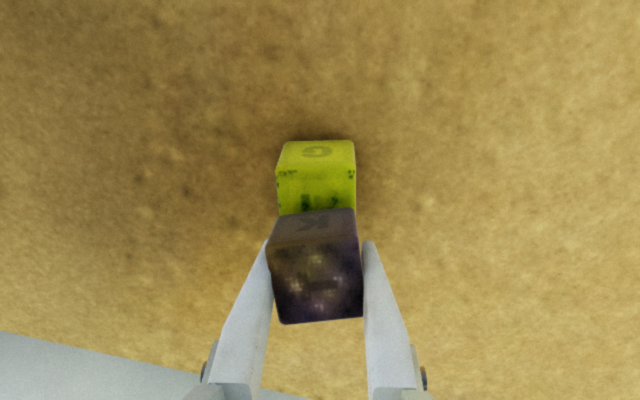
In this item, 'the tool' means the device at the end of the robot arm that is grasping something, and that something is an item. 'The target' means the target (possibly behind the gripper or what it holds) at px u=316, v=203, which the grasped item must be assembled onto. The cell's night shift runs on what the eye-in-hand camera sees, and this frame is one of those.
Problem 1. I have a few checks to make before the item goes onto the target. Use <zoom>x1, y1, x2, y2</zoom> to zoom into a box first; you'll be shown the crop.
<zoom>170, 120, 390, 340</zoom>
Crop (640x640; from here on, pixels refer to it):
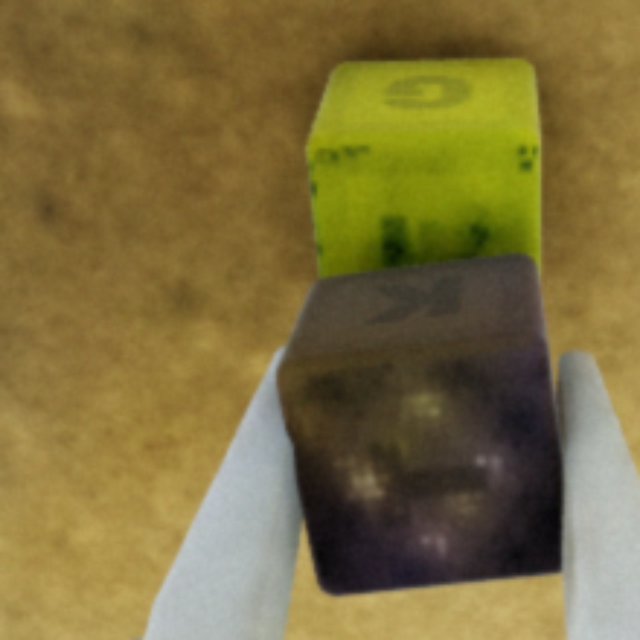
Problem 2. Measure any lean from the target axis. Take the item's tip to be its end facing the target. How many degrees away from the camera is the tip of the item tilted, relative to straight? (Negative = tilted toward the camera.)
10.3°
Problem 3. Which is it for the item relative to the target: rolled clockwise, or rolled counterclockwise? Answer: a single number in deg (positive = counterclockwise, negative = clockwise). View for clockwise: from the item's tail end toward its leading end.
6.4
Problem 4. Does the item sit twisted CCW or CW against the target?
It sits twisted 6.4° CCW.
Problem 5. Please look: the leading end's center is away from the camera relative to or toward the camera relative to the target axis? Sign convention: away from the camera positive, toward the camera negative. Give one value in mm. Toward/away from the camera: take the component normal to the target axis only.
19
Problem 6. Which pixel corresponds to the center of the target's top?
x=426, y=243
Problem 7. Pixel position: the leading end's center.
x=437, y=364
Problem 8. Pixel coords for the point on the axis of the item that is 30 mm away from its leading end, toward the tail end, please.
x=428, y=453
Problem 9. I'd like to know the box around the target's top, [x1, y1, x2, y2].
[306, 139, 537, 336]
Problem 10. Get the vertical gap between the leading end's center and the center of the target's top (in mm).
5 mm
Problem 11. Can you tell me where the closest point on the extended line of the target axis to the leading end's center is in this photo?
x=424, y=259
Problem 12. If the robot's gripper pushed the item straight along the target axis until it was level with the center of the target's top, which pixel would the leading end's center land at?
x=439, y=345
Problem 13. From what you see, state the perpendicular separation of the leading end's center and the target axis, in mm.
20 mm
